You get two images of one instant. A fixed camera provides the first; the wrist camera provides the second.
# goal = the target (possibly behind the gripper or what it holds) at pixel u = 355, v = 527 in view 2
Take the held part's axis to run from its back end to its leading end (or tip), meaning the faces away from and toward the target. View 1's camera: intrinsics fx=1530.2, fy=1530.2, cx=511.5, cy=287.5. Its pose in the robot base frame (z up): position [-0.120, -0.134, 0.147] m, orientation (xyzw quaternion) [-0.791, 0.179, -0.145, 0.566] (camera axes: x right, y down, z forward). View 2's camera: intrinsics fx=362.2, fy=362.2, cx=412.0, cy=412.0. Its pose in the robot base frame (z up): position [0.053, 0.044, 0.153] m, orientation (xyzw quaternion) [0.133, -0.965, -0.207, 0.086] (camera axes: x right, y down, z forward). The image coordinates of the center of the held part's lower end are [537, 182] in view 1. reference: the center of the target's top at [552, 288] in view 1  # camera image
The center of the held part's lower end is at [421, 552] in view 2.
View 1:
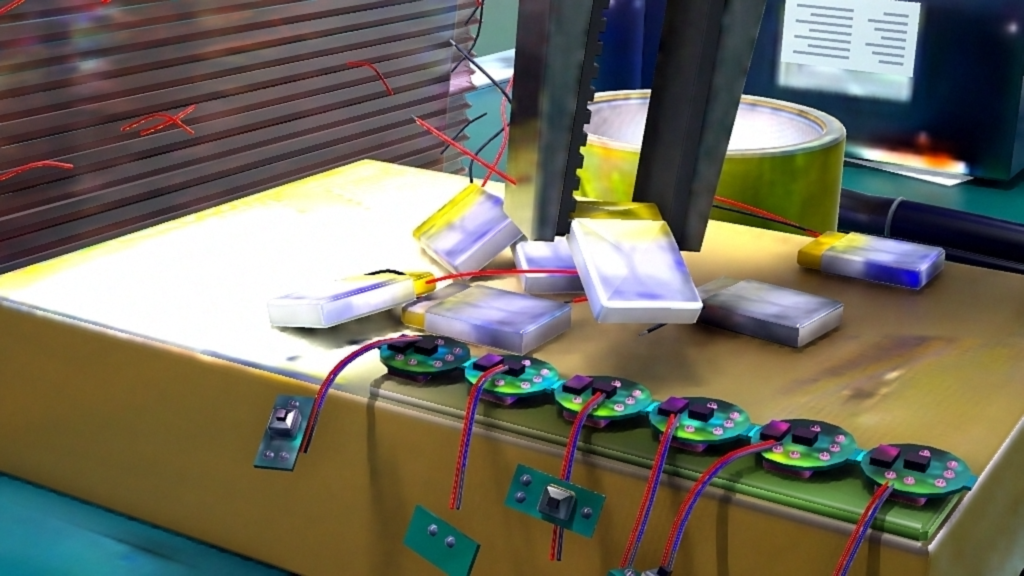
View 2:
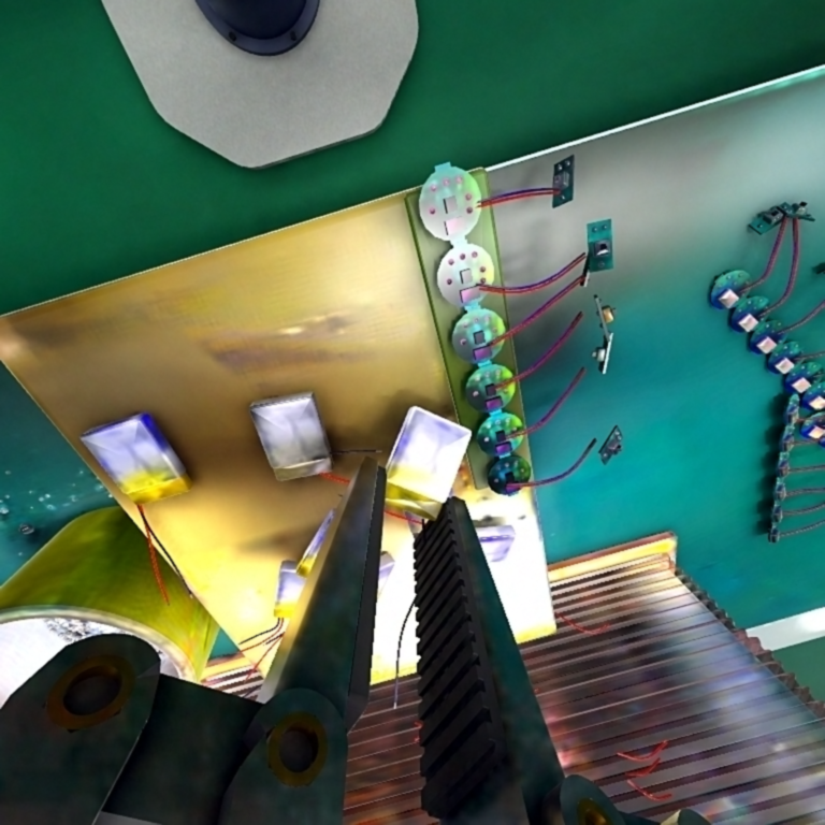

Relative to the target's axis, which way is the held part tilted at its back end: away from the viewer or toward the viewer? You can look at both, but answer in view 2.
Toward
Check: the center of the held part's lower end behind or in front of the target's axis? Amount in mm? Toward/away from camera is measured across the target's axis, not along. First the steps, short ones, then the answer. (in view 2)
View 2: leading end at [421, 552], target at [355, 527]
View 1: leading end at [537, 182], target at [552, 288]
Let g be the gap along the axis, d the offset away from view 2's camera, and s the offset to the right in view 2
s ≈ 22.1 mm
In view 2 it looks 7.3 mm out along the axis: 0.68 g + 0.73 d - 0.08 s = 7.3
In view 1 it looks 20.5 mm out along the axis: 0.95 g + 0.22 d - 0.23 s = 20.5
Solving: g = 30.7 mm, d = -16.1 mm
Final answer: 16.1 mm in front
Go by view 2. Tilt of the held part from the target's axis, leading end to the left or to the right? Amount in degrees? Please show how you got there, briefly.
Leading end at [421, 552]
10 mm back along its center line: [430, 565]
If it were straight, that would be at [426, 580]
The difference has a component of 4.5 px to the right
At about 3.57 px/mm, that's 4.5 / 3.57 = 1.3 mm
Its back end leans asin(1.3 / 10) = 7° that way, so its leading end points to the left
Final answer: 7° left
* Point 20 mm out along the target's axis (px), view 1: [556, 199]
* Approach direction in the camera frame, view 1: [-0.03, 0.95, 0.32]
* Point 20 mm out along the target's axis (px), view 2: [353, 568]
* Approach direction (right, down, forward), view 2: [-0.11, -0.42, 0.90]
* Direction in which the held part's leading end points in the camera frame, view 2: [-0.22, 0.03, 0.98]
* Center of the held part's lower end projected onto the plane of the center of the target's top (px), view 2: [410, 490]
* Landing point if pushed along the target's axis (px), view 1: [532, 329]
